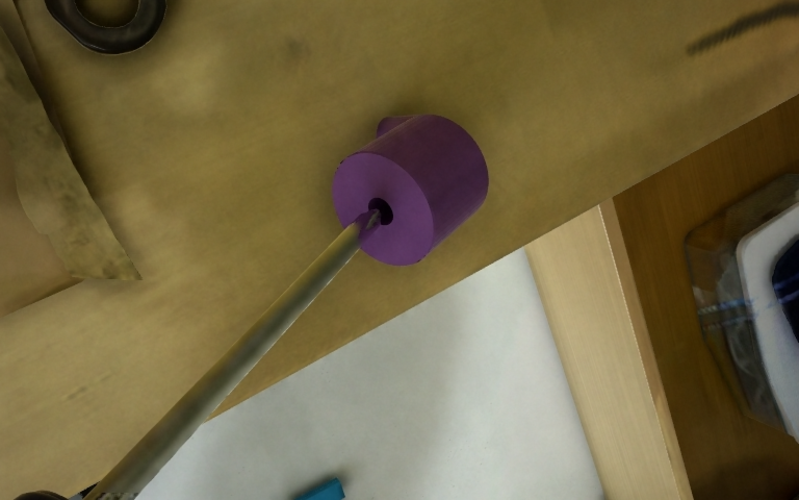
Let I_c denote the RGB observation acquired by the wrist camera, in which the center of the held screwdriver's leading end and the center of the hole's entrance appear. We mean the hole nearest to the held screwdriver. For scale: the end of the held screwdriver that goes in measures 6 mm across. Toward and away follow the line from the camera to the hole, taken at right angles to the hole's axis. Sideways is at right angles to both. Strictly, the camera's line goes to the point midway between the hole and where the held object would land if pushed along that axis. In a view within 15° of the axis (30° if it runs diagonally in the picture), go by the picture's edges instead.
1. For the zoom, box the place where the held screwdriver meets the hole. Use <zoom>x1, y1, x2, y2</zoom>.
<zoom>260, 140, 400, 280</zoom>
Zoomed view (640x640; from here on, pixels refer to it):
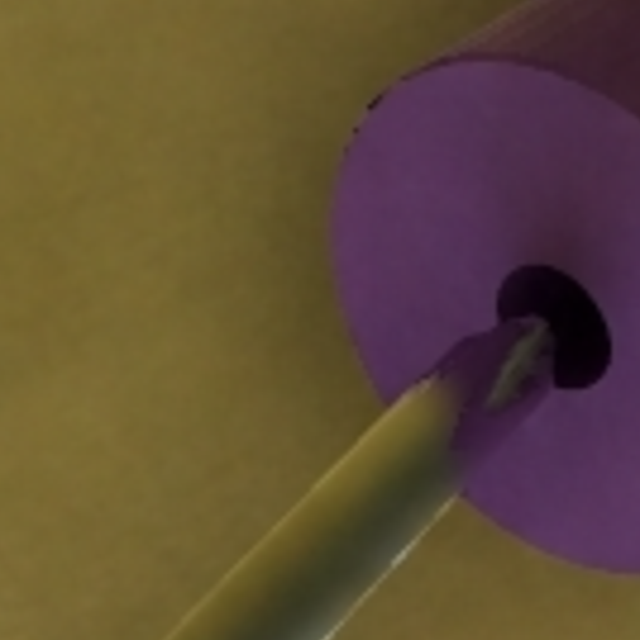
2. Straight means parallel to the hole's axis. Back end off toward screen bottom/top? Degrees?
Toward screen bottom, 7°
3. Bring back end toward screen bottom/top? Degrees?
Toward screen top, 7°
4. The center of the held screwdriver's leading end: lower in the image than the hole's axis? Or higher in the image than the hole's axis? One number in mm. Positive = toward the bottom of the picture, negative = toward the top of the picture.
-0.3
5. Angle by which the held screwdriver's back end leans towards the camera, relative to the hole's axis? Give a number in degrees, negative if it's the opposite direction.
7
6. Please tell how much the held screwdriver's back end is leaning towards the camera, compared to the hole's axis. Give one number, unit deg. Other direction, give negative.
7
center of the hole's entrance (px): (553, 327)
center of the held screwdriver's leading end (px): (537, 332)
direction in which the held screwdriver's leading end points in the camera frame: [0.41, -0.51, 0.75]
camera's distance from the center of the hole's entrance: 18.1 cm
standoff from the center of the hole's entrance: 1.5 mm
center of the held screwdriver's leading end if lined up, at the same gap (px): (538, 338)
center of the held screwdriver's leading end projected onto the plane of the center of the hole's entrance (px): (552, 321)
